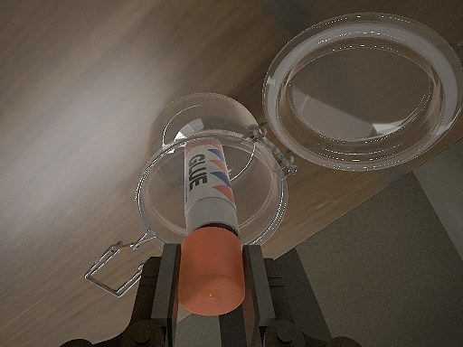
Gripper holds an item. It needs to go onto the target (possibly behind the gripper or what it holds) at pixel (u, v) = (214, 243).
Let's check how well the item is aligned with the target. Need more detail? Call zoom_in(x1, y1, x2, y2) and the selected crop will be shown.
zoom_in(120, 200, 260, 340)
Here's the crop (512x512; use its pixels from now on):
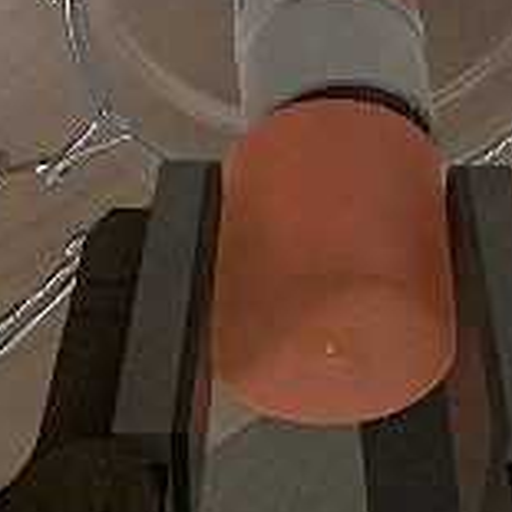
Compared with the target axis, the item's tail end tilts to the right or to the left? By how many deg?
4.0° left
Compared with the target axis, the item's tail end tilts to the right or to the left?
Left
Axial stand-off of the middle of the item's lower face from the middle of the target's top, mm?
3.9 mm
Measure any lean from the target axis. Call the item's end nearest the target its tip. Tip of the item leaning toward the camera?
Yes
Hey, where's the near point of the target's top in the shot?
[334, 79]
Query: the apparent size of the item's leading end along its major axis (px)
222
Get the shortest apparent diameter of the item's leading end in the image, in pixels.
156
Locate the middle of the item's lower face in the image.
[332, 181]
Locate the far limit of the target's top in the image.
[350, 232]
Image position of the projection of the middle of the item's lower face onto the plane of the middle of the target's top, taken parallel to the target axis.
[330, 159]
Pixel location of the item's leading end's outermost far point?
[341, 255]
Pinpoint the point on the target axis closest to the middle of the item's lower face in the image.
[345, 180]
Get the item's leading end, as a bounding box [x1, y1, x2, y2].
[221, 98, 443, 255]
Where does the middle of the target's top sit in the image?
[342, 158]
